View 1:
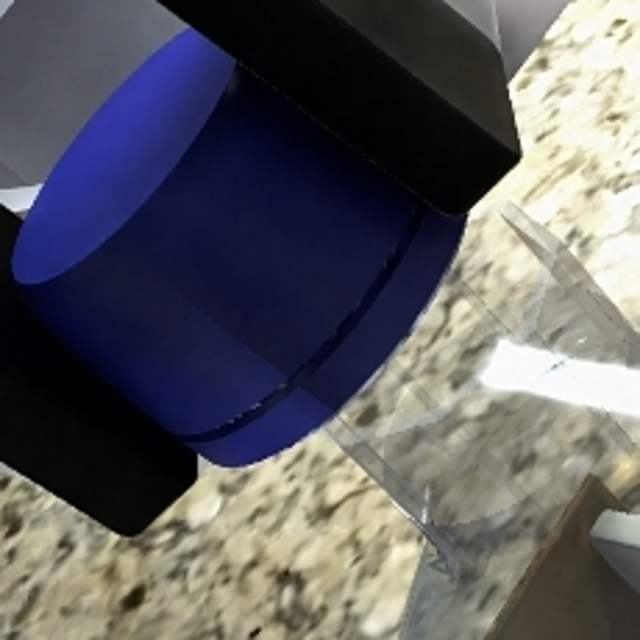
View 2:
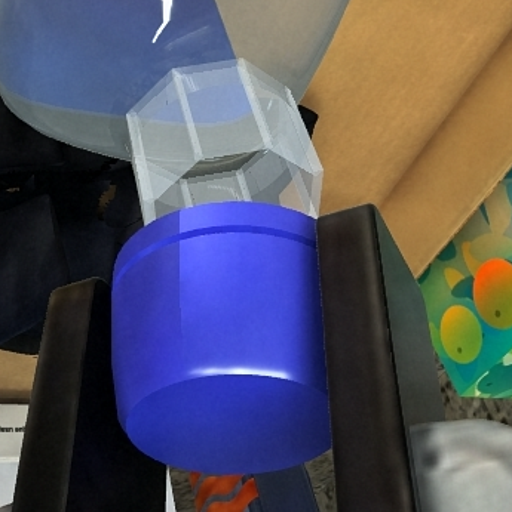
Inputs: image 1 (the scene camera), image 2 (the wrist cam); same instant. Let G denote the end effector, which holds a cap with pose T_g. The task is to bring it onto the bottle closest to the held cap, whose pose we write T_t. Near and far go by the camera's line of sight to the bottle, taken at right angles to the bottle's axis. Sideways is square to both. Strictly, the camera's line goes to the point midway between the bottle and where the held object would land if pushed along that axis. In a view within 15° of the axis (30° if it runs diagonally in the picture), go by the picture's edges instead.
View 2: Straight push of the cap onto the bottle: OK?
Not yet. Tilt the cap's rear end 12° right, pivoting on its leading end. Shift the cap 2.5 mm right and 3.5 mm closer to the camera. Then guide it straight on.
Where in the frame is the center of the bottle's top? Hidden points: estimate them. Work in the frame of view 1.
(426, 317)
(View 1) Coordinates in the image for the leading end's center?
(341, 301)
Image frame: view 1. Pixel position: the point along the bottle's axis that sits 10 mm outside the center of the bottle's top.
(355, 241)
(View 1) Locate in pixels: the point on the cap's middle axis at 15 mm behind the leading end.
(195, 194)
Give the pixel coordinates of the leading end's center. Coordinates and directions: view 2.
(233, 273)
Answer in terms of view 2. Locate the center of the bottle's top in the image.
(234, 209)
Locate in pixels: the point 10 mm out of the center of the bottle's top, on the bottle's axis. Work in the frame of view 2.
(251, 267)
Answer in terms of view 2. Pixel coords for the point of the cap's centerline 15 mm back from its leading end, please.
(234, 376)
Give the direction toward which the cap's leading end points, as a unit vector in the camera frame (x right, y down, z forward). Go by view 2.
[0.00, -0.72, 0.69]
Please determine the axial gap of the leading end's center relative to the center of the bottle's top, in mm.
7.6
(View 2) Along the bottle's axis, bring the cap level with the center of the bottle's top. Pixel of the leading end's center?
(221, 230)
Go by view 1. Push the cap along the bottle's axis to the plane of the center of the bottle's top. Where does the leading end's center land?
(397, 359)
